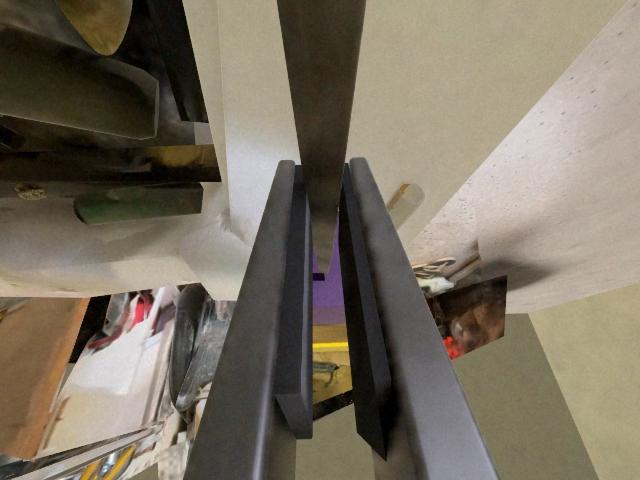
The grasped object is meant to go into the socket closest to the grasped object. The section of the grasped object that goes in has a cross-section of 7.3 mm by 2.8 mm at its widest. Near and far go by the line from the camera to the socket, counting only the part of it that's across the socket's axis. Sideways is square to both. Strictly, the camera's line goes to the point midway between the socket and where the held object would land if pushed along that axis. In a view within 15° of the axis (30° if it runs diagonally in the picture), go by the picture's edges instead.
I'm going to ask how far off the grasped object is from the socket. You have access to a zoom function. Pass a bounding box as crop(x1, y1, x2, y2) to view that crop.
crop(280, 240, 380, 340)
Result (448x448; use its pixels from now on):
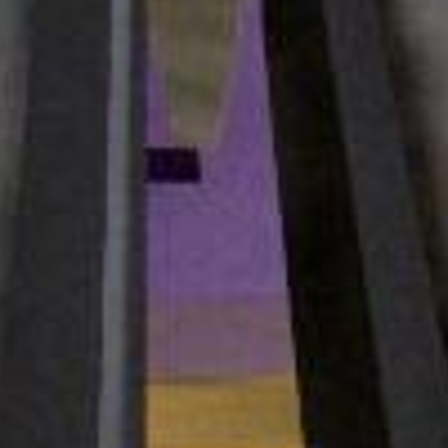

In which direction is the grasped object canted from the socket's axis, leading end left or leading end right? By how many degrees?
right, 5°

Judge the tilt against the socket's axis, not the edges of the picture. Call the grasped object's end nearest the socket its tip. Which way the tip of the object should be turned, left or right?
It should be turned to the left.

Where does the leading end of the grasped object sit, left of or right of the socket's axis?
right

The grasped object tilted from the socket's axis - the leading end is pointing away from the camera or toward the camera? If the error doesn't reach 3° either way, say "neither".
away

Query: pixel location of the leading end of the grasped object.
(196, 140)

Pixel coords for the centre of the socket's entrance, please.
(167, 165)

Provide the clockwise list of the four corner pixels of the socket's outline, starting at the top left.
(133, 147), (198, 148), (201, 183), (134, 182)

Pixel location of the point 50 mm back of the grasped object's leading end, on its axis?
(196, 56)

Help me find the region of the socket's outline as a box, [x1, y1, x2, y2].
[133, 147, 201, 183]

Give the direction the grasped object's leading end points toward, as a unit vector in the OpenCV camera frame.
[0.01, 0.28, 0.96]

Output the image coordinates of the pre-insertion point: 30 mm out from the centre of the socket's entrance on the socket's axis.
(212, 79)

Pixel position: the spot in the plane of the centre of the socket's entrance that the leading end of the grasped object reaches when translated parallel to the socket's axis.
(180, 167)

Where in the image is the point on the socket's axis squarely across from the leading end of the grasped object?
(181, 137)

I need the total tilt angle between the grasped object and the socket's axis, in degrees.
18°
